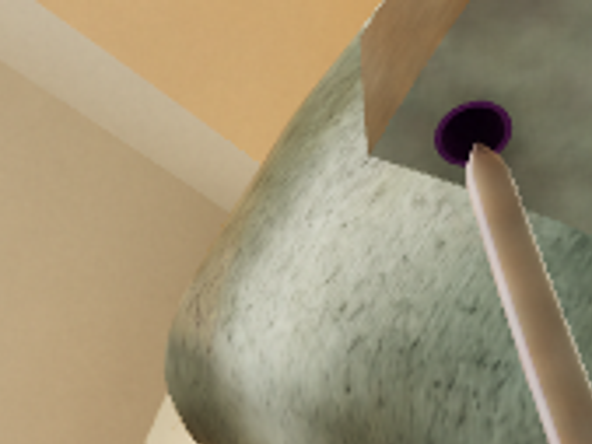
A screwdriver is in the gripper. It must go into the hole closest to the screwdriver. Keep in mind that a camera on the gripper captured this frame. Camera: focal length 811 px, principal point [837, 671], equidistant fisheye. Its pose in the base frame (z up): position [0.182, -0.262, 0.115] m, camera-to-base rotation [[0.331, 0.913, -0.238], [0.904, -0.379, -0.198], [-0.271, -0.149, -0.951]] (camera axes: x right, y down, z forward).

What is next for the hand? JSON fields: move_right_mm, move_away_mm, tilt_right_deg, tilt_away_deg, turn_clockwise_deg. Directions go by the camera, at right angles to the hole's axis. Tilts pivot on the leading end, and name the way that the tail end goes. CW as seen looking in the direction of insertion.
{"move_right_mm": -0.1, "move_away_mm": 5.0, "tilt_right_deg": 0, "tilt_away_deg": -1, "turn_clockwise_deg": 0}
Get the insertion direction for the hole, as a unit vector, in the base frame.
[-0.99, -0.10, 0.00]
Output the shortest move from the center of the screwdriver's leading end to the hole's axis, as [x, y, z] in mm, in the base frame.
[0.2, -2.0, -4.6]
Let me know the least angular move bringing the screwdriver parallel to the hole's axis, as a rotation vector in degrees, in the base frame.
[0, -1, 0]
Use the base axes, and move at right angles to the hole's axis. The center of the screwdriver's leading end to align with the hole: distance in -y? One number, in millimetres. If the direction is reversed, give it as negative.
2.0
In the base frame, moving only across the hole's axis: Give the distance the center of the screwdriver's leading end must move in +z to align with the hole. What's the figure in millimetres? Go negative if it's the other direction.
-4.6
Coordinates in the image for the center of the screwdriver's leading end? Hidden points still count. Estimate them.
[477, 146]
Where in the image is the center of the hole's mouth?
[473, 134]
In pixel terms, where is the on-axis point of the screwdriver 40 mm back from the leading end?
[553, 372]
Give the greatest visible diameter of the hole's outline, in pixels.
66 px
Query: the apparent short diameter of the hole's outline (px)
51 px
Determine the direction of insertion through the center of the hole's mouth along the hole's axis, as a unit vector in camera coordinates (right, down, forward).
[-0.42, -0.87, 0.26]
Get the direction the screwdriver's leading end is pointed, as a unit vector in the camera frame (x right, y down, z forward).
[-0.42, -0.87, 0.23]
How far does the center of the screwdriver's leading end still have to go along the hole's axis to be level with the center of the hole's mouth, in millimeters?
11.9 mm
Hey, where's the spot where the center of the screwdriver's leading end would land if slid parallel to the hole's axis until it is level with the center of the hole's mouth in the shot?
[465, 104]
